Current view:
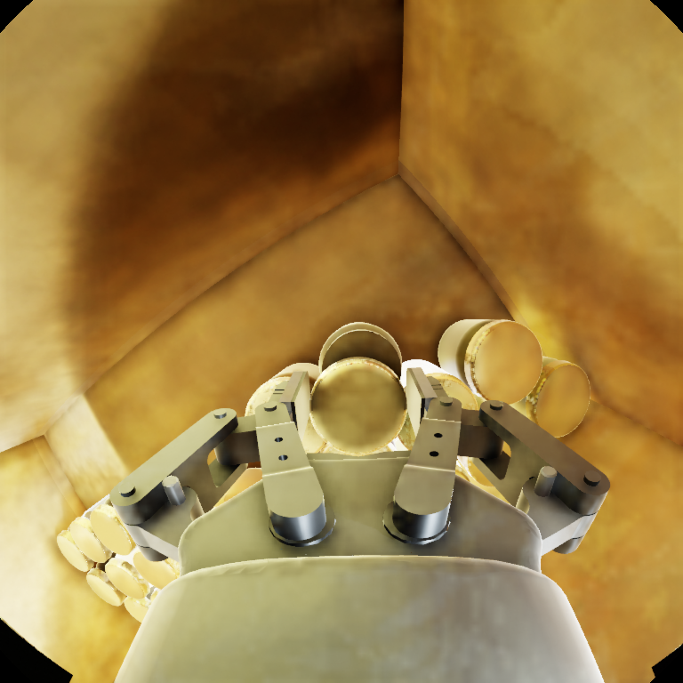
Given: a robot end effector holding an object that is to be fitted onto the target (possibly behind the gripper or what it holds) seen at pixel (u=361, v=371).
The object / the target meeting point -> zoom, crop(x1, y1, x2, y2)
crop(230, 270, 490, 530)
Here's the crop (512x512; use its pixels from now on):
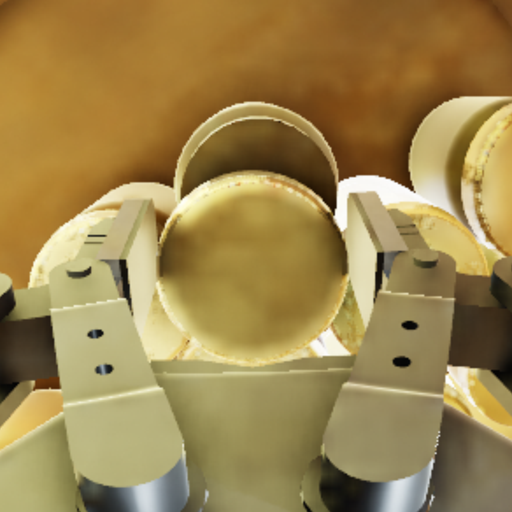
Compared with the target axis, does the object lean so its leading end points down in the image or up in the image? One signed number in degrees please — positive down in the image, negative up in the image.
3
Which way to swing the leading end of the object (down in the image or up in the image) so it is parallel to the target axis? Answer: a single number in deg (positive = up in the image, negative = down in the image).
3
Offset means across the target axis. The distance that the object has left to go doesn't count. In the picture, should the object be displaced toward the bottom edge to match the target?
No
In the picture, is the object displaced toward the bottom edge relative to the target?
Yes
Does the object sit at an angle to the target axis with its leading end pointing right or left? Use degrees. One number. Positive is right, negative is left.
1
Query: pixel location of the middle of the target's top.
[259, 198]
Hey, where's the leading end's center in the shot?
[252, 265]
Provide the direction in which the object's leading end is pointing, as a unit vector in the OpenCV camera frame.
[0.05, -0.01, 1.00]
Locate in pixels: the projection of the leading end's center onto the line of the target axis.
[259, 201]
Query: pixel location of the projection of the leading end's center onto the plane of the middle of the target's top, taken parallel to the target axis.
[251, 259]
